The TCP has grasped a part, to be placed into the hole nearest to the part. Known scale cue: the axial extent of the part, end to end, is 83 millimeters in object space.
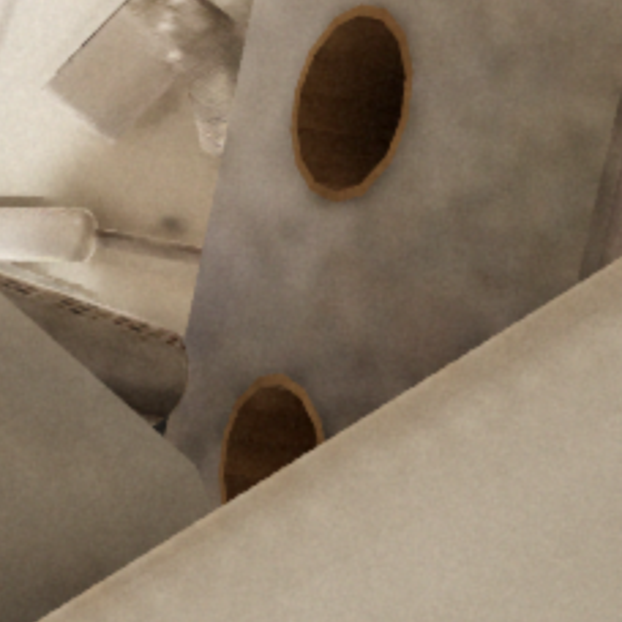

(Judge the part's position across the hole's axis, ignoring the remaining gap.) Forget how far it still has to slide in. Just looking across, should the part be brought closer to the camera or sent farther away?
closer

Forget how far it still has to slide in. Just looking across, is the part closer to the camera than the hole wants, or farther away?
farther away

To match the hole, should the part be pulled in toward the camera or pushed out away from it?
Pulled in

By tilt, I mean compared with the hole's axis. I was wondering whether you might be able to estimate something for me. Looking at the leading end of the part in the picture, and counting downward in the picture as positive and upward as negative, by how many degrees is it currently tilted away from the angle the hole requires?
+8°

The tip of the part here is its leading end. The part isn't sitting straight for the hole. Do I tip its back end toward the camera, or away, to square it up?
Away

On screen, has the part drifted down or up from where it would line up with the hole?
Up

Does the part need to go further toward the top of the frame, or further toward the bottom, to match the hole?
Further toward the bottom
